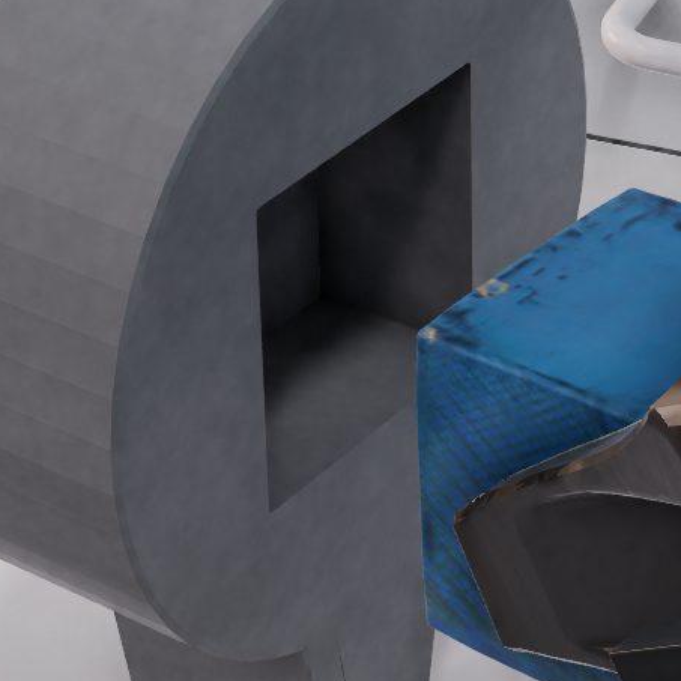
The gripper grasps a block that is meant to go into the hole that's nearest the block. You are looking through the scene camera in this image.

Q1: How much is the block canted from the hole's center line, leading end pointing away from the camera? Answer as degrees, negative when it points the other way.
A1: 4
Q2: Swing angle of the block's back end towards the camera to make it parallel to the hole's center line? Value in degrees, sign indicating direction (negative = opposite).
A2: -4
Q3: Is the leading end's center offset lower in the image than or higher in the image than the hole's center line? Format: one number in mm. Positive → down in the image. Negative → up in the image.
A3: 8.0
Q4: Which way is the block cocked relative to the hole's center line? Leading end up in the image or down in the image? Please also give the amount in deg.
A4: 1 degree up
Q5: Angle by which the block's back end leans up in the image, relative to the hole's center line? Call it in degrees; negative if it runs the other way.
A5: -1
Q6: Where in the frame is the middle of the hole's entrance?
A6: (370, 285)
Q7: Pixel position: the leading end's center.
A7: (527, 403)
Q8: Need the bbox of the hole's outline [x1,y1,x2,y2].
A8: [255, 60, 472, 514]
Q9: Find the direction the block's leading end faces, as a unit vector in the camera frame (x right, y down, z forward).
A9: [-0.75, -0.29, 0.59]
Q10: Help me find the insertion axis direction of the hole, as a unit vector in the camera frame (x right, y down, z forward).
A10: [-0.79, -0.28, 0.54]
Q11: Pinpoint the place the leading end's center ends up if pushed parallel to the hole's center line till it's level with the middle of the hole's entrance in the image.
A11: (357, 338)
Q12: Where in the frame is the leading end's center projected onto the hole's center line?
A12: (541, 349)
